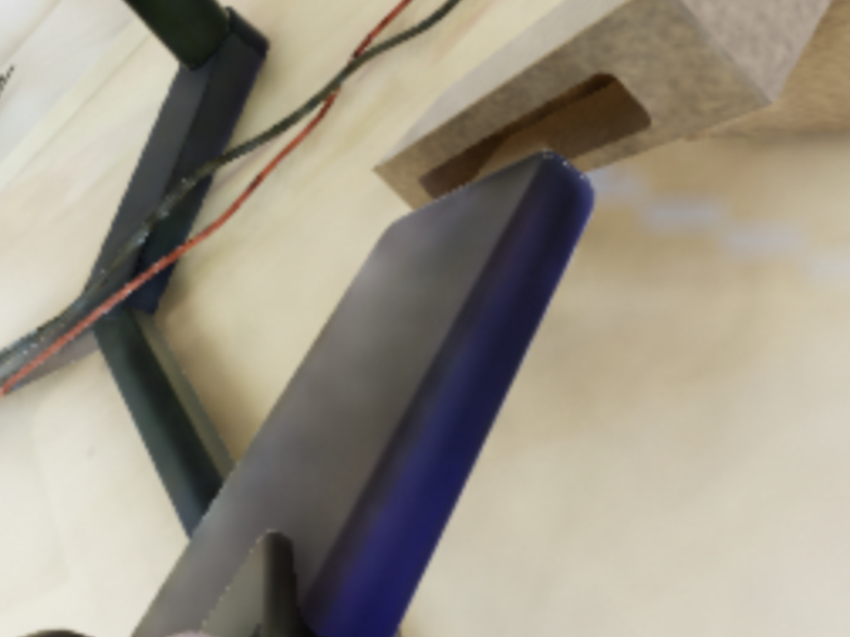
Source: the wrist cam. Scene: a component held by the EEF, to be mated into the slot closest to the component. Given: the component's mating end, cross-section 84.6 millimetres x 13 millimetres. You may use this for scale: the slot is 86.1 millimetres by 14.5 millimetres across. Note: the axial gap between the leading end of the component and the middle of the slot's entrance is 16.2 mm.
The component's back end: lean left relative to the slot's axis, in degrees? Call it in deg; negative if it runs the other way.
-8.1
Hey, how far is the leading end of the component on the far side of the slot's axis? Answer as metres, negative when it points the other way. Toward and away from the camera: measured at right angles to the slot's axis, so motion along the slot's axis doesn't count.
-0.002
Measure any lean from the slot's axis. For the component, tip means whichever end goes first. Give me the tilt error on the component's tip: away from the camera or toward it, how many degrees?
Toward the camera, 3.5°
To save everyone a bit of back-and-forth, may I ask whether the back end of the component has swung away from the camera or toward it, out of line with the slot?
Away
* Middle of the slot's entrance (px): (506, 156)
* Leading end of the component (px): (474, 200)
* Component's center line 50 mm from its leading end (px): (363, 396)
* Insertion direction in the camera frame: [0.60, -0.67, 0.44]
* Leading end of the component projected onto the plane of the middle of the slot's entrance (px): (510, 154)
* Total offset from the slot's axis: 0.002 m
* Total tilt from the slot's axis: 8.8°
